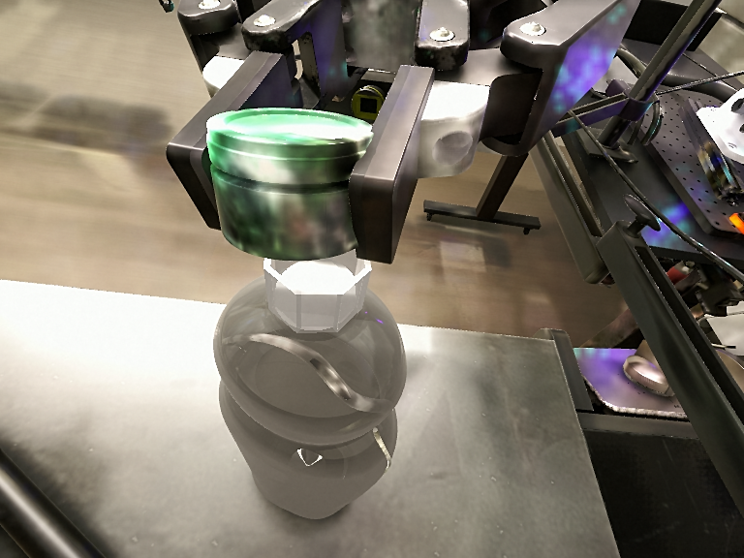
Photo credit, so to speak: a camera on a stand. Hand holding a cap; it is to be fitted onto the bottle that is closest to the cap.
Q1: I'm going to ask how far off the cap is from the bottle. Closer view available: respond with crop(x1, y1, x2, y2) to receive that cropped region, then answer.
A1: crop(160, 100, 410, 350)
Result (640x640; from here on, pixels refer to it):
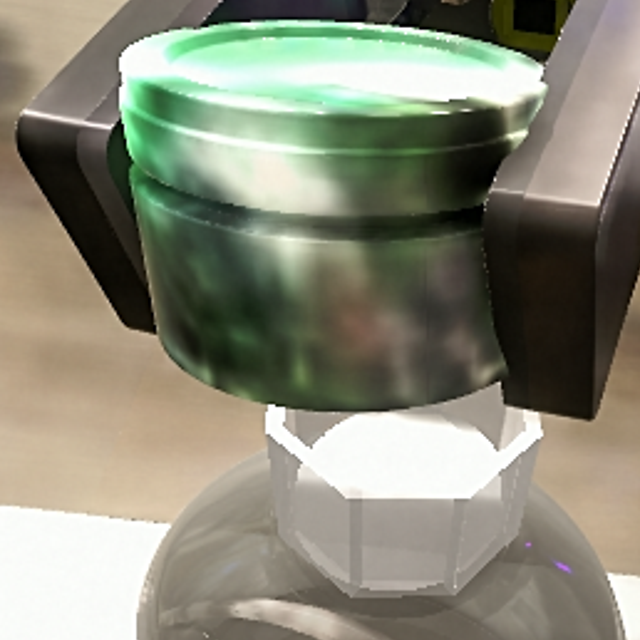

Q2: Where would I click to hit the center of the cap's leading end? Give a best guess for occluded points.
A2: (356, 318)

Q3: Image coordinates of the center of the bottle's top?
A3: (406, 390)

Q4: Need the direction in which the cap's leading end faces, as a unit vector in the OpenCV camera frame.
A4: [-0.08, 0.83, 0.55]

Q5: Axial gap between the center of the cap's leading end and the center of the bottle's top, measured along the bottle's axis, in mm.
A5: 8.1 mm

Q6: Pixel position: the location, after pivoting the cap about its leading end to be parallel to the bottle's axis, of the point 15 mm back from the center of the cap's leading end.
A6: (355, 161)

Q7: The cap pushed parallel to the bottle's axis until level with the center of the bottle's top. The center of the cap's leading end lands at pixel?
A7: (356, 384)

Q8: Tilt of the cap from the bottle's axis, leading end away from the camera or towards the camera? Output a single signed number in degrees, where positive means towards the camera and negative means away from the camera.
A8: 18.6

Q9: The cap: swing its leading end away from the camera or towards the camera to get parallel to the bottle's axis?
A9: Away

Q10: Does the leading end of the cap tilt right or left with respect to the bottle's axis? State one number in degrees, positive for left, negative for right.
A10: -2.1

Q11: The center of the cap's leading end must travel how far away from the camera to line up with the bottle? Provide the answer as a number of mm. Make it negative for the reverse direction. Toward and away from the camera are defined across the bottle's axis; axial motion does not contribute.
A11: -0.5
